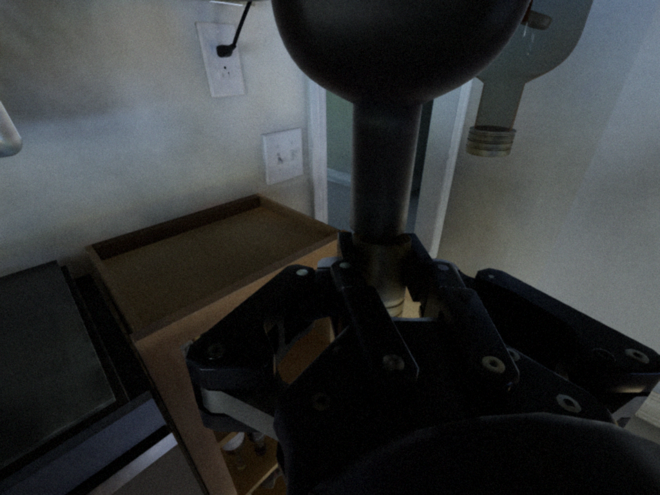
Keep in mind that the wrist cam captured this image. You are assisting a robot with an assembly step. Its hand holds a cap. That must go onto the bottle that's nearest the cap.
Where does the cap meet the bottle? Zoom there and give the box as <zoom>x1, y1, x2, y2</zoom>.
<zoom>320, 170, 450, 300</zoom>
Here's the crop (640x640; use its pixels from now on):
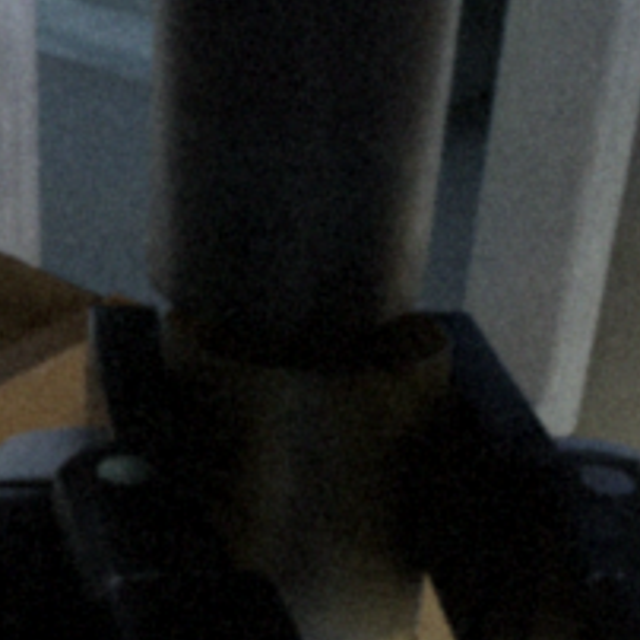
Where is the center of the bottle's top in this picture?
(283, 270)
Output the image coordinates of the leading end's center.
(305, 325)
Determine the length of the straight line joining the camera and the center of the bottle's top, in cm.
15.8 cm
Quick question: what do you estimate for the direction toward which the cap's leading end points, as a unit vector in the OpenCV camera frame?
[0.04, -0.94, -0.33]
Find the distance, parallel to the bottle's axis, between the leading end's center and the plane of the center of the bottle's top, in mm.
4.7 mm
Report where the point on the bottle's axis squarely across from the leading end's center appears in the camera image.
(280, 309)
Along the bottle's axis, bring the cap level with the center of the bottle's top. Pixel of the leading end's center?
(309, 285)
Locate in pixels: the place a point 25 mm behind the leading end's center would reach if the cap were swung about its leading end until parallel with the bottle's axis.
(288, 519)
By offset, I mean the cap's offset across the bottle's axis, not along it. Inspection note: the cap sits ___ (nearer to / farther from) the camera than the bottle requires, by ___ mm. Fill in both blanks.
Nearer to, 3.0 mm
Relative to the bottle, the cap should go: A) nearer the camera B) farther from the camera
B
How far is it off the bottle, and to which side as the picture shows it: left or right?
2.8 mm to the right
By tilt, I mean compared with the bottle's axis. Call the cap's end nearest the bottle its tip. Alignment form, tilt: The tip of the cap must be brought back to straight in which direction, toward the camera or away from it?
The tip must be brought back 12° toward the camera.
